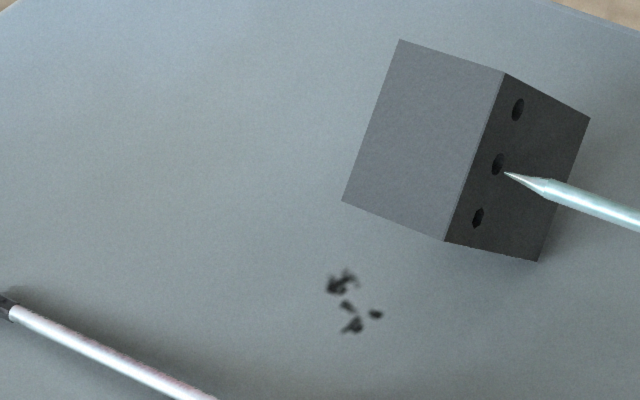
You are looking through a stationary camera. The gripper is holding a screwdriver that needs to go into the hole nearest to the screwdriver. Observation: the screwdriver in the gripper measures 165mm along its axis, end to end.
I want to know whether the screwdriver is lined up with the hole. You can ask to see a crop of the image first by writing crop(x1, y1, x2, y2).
crop(460, 110, 590, 240)
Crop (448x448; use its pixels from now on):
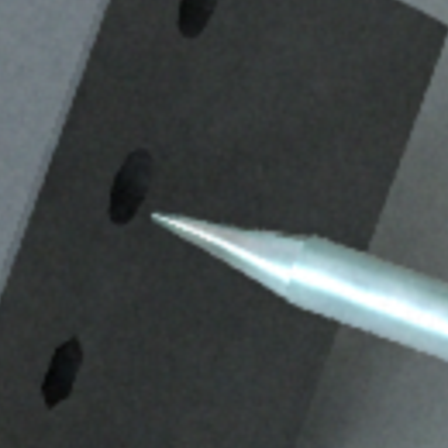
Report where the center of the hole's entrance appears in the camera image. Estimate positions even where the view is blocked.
(130, 186)
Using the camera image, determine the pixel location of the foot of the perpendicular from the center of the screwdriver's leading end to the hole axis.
(167, 199)
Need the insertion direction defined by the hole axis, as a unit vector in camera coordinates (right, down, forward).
[-0.80, -0.32, 0.51]
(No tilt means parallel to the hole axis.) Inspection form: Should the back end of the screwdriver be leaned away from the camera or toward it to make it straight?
The back end should be leaned 5° toward the camera.
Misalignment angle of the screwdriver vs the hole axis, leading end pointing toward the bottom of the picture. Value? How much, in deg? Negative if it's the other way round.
0
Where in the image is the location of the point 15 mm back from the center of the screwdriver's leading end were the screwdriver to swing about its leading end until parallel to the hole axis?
(326, 277)
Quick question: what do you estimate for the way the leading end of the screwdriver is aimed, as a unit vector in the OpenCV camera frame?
[-0.84, -0.33, 0.44]
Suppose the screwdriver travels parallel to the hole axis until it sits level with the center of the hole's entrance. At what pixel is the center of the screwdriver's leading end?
(125, 205)
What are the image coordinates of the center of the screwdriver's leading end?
(162, 218)
